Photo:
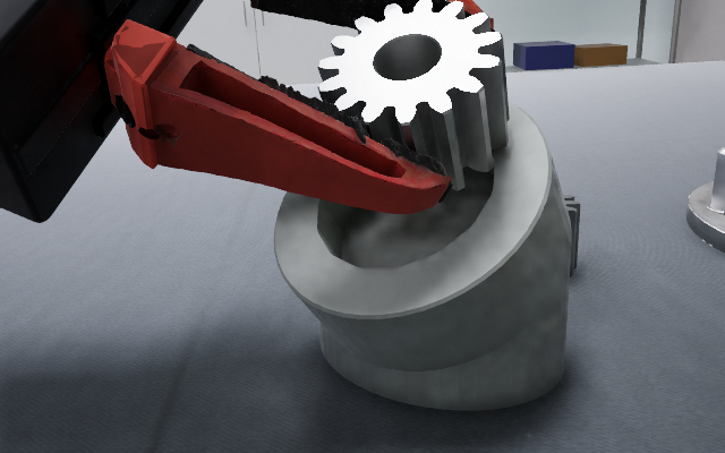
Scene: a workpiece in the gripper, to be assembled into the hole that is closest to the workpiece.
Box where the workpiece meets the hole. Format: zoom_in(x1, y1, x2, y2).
zoom_in(230, 0, 680, 450)
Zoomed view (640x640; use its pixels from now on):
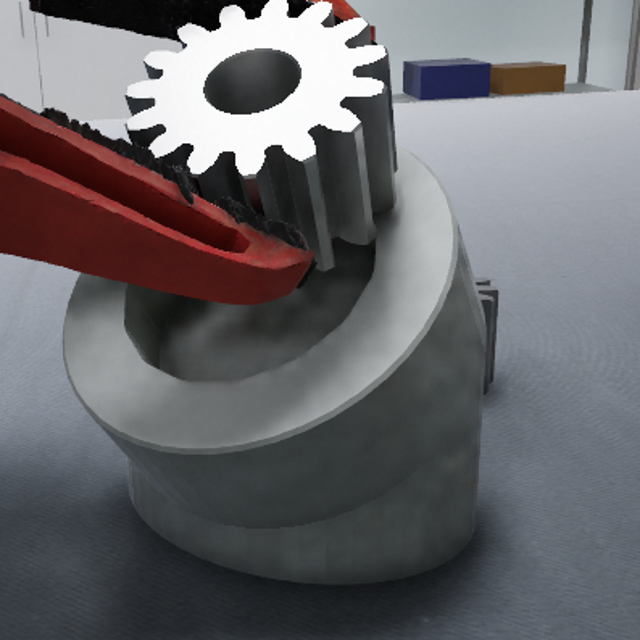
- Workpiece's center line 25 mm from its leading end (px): (252, 81)
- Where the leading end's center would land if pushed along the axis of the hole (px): (287, 213)
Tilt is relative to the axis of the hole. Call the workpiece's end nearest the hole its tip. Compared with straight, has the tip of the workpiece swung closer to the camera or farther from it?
farther
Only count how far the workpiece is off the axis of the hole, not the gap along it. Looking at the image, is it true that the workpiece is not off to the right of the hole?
No
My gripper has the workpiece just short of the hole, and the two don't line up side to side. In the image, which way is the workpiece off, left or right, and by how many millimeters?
Right, 11.5 mm
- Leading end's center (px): (277, 191)
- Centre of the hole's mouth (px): (244, 270)
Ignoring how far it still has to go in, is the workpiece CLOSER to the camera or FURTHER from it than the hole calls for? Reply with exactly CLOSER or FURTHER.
FURTHER
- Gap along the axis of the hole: 5.5 mm
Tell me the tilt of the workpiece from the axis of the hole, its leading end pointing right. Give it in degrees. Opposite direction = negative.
-9
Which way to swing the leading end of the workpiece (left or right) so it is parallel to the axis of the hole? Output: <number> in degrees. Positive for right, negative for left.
+9
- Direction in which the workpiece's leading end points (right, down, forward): [0.23, 0.58, 0.78]
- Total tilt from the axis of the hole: 11°
